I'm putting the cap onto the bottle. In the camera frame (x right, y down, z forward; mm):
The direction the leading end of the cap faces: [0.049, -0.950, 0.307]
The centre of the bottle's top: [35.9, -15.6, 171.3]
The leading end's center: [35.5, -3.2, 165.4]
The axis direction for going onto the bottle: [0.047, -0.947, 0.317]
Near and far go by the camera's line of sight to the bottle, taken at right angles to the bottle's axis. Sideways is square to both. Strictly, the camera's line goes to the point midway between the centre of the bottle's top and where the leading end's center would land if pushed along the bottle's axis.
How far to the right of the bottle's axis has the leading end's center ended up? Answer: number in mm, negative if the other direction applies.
0.6
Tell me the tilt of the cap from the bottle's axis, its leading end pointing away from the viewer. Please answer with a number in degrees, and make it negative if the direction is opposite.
-1
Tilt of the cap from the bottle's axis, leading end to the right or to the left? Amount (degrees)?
0 degrees
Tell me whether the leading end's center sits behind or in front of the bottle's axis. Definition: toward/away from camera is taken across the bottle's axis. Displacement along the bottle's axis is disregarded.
In front
